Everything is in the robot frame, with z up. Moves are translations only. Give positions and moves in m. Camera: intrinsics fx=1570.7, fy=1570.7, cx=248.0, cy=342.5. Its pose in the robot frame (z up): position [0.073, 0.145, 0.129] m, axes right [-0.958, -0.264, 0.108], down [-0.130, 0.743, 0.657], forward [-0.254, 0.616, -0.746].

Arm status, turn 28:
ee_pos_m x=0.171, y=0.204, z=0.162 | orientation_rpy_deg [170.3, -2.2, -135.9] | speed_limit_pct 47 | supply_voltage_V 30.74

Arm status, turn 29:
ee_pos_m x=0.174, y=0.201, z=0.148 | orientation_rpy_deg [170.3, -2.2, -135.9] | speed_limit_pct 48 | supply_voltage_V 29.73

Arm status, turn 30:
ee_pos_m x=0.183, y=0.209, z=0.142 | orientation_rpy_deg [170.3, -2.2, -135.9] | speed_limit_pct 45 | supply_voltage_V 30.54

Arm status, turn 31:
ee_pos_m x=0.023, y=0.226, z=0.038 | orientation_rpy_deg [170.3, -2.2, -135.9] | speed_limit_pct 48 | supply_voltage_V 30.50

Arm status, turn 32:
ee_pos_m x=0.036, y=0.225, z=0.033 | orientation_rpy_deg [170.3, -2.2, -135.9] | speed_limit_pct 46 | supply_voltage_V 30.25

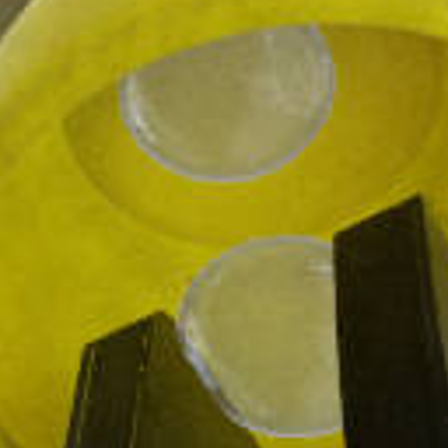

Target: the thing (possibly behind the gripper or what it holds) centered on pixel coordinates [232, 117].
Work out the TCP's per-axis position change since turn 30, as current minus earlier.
x=-0.147, y=0.016, z=-0.109
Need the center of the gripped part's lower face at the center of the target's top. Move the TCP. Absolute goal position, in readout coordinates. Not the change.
x=0.041, y=0.218, z=0.014
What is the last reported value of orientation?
[170.3, -2.2, -135.9]
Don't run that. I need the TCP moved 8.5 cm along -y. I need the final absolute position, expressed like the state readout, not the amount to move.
x=0.036, y=0.140, z=0.033
